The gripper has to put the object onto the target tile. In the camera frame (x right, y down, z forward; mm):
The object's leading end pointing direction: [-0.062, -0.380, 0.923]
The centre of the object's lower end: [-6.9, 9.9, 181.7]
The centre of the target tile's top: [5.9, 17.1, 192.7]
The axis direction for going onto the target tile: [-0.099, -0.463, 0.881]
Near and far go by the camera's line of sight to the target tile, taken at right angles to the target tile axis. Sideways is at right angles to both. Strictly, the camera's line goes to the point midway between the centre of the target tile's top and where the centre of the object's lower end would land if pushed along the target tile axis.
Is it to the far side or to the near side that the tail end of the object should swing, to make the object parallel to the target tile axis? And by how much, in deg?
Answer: far side, 6°
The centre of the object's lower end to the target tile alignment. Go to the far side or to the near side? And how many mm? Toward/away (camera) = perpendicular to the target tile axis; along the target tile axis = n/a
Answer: far side, 13.4 mm
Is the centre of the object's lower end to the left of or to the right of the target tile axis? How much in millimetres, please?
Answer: left, 11.5 mm
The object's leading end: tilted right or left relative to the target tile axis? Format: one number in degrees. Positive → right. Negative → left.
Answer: 1
